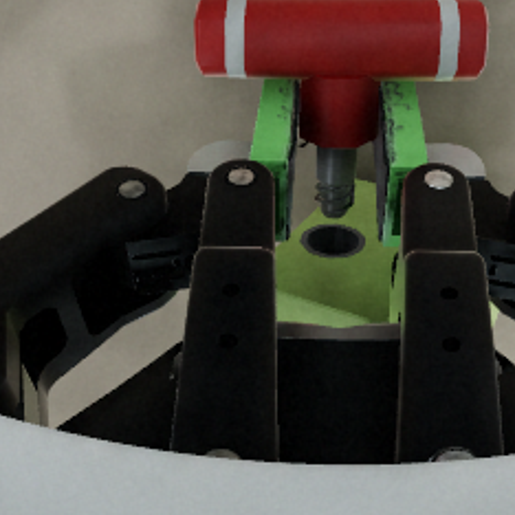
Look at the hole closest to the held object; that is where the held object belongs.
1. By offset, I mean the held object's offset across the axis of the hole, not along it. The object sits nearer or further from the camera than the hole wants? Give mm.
Nearer, 1.8 mm.
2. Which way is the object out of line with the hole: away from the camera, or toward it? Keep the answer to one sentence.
It is out of line toward the camera.
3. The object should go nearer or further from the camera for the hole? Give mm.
Further, 1.8 mm.
